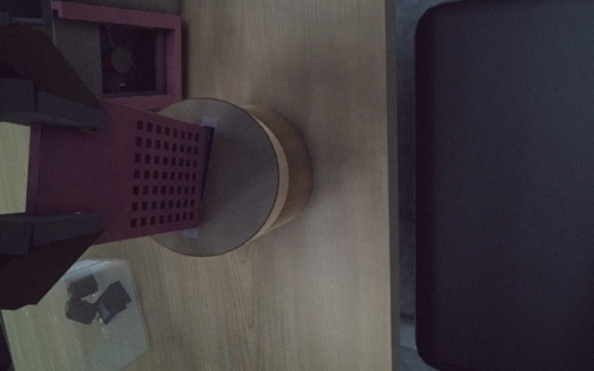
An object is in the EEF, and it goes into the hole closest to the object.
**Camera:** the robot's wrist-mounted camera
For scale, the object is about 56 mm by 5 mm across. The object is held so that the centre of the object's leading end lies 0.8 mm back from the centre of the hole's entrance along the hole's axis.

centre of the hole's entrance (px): (200, 177)
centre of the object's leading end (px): (199, 177)
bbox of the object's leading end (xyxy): [193, 128, 206, 225]
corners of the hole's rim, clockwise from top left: (203, 125), (215, 127), (197, 229), (185, 226)
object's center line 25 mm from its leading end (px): (175, 175)
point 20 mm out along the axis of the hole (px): (187, 176)
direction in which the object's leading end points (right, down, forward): [0.28, 0.01, 0.96]
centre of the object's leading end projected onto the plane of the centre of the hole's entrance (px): (200, 177)
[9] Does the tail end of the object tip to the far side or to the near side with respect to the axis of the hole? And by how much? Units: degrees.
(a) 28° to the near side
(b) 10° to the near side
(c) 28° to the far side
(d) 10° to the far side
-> d
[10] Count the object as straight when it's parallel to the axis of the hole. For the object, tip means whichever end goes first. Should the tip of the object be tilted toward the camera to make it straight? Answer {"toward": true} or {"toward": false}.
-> {"toward": false}
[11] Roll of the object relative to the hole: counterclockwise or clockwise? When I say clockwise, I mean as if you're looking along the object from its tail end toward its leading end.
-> counterclockwise
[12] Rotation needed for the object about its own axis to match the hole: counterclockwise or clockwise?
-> clockwise
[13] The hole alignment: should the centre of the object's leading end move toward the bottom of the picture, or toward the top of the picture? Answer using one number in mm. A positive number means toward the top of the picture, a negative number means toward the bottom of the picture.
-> 0
